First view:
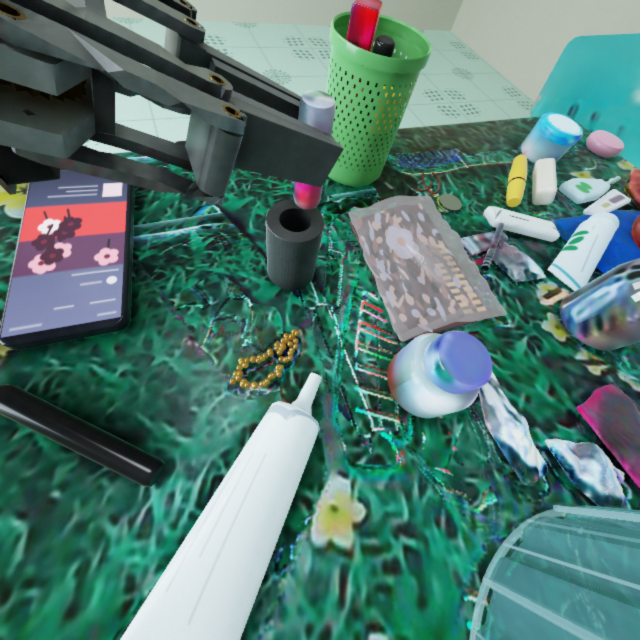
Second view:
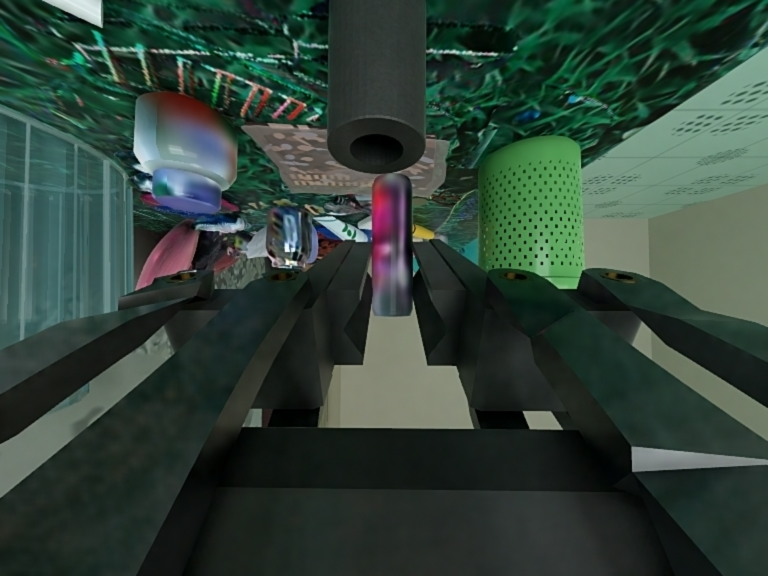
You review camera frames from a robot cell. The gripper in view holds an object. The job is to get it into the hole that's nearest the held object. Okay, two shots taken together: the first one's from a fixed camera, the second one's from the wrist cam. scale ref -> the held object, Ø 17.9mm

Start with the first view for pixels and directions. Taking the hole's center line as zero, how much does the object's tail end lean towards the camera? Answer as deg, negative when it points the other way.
0

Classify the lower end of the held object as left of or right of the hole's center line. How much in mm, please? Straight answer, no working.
Right, 6.0 mm

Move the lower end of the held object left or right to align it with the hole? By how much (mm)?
Left, 6.0 mm

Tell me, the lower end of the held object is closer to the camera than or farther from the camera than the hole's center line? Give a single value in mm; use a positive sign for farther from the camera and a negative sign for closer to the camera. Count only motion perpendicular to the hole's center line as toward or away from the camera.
9.8

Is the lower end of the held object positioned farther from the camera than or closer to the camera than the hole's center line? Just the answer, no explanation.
Farther
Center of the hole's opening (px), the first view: (295, 219)
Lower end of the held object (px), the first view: (306, 201)
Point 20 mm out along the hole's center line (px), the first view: (297, 194)
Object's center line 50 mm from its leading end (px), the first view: (316, 119)
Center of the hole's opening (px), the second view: (376, 151)
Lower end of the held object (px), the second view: (392, 181)
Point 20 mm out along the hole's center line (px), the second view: (376, 199)
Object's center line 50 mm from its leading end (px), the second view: (392, 294)
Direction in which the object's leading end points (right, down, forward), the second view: [0.00, -1.00, 0.04]
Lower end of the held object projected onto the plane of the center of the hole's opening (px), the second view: (392, 163)
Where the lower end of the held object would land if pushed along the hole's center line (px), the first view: (305, 210)

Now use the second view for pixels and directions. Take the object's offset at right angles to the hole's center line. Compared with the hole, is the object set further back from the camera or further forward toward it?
Further back
